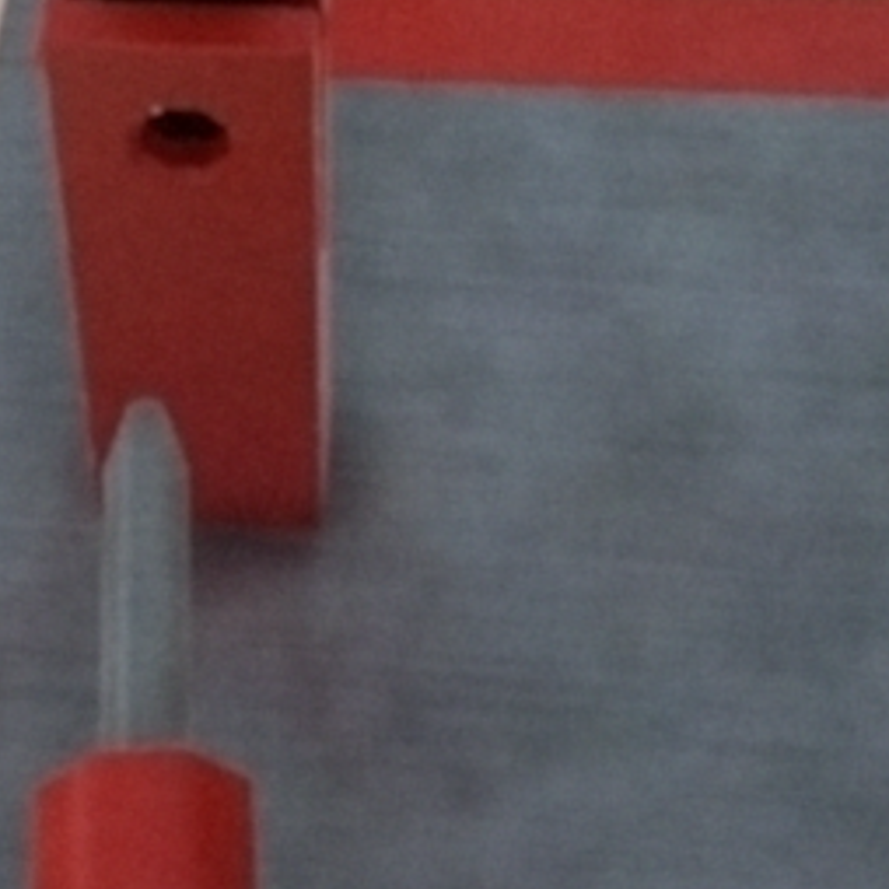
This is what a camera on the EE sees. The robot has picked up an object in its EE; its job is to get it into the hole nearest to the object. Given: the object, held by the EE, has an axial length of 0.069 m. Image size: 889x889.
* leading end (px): [146, 406]
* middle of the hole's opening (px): [183, 147]
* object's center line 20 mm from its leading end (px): [146, 634]
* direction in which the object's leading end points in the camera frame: [-0.04, -0.69, 0.72]
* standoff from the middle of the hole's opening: 28.3 mm
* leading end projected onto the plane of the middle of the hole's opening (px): [182, 121]
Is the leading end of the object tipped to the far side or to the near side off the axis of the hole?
far side
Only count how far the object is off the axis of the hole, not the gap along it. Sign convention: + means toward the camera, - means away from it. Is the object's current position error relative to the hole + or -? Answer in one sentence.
The error is +.
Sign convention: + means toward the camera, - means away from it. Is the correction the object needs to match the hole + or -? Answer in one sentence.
The correction is -.
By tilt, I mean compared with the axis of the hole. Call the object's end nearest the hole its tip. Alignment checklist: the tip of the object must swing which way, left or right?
right
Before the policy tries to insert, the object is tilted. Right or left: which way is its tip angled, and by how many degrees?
Left, 6 degrees
